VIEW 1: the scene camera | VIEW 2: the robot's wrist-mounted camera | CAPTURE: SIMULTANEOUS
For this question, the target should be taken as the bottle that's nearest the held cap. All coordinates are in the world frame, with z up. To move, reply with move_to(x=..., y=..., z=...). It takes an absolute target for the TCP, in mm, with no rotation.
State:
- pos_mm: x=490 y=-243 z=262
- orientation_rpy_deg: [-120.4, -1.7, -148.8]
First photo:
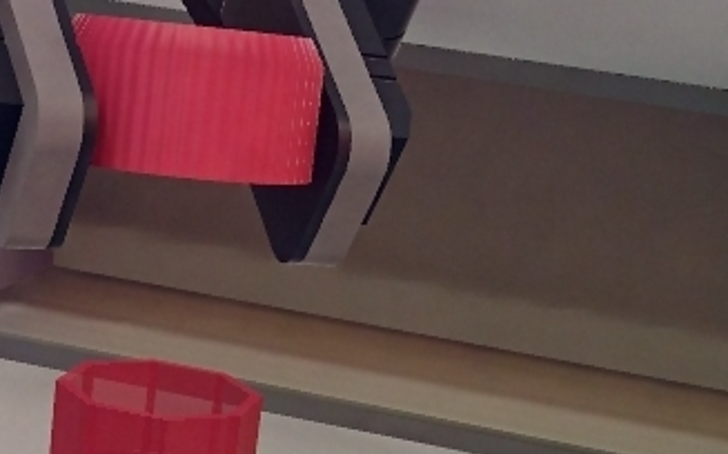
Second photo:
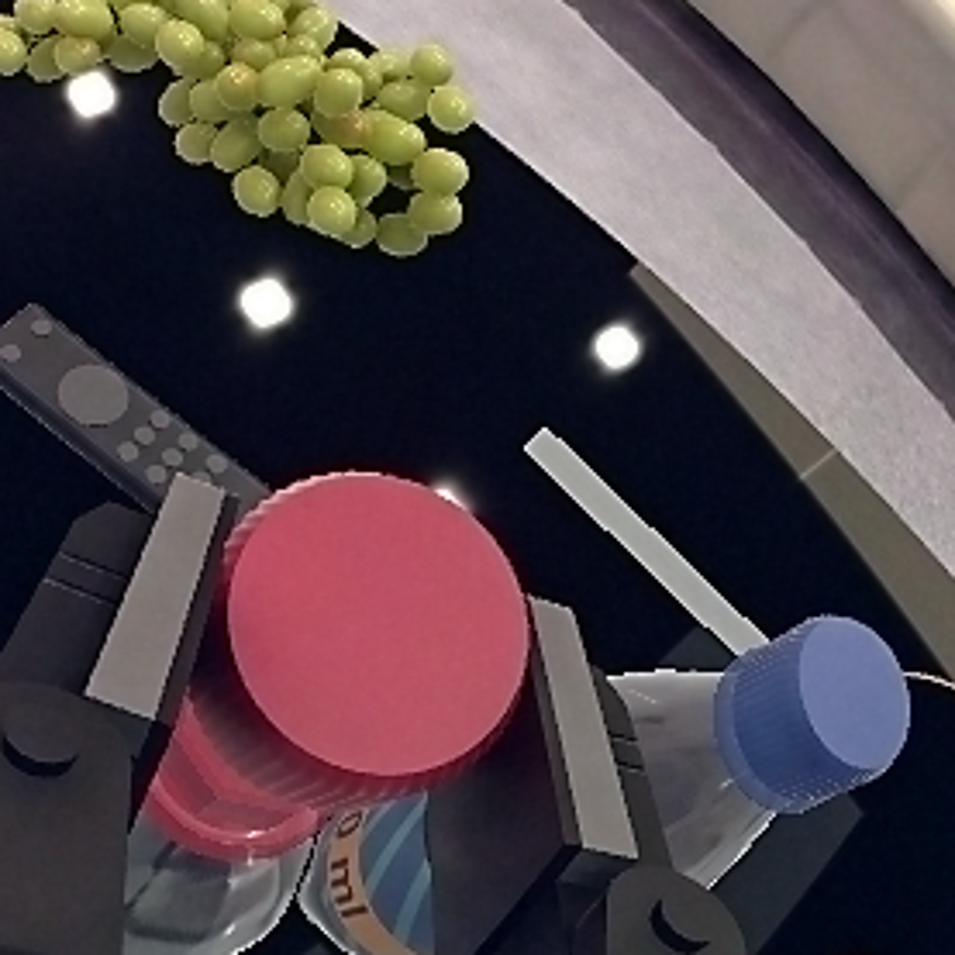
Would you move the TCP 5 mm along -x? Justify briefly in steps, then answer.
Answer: Now at x=490 y=-243 z=262
Move by x=-5 y=0 z=0
x: 490 - 5 = 485
y: -243 + 0 = -243
z: 262 + 0 = 262
So: move_to(x=485, y=-243, z=262)
